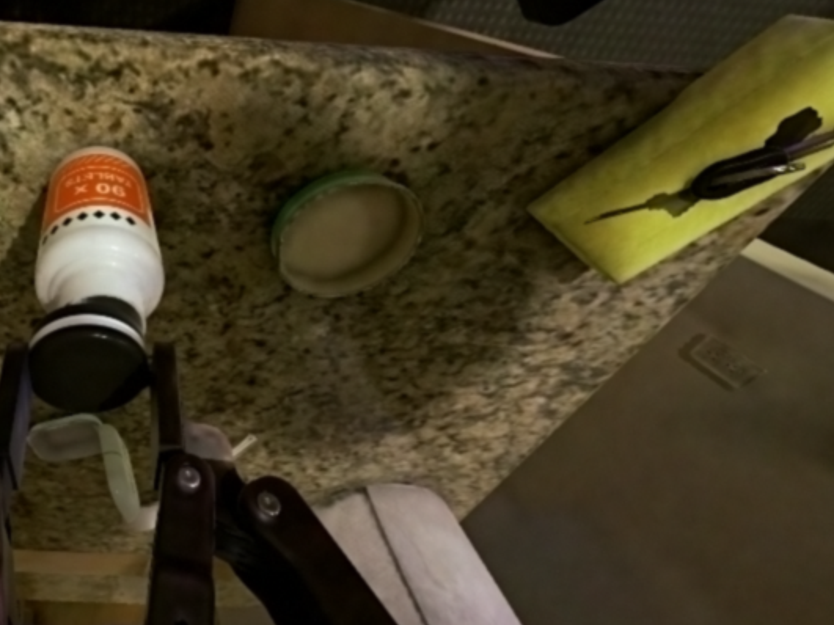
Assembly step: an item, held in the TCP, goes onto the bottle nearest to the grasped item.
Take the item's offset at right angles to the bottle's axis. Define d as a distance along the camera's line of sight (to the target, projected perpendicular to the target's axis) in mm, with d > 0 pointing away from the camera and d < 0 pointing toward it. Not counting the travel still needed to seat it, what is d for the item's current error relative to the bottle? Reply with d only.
5.2
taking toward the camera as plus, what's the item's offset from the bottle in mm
-5.2 mm
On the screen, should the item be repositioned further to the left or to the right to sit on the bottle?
It should be repositioned further to the right.
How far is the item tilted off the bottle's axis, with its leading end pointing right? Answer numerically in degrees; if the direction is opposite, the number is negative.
0
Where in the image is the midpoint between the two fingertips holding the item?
(87, 359)
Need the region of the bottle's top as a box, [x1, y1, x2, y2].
[54, 292, 146, 359]
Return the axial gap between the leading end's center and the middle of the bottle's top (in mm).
3.3 mm
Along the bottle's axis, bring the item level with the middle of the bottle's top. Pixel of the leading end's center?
(87, 338)
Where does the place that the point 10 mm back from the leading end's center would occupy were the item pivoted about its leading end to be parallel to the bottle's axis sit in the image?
(86, 368)
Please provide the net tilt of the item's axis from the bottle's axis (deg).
1 deg
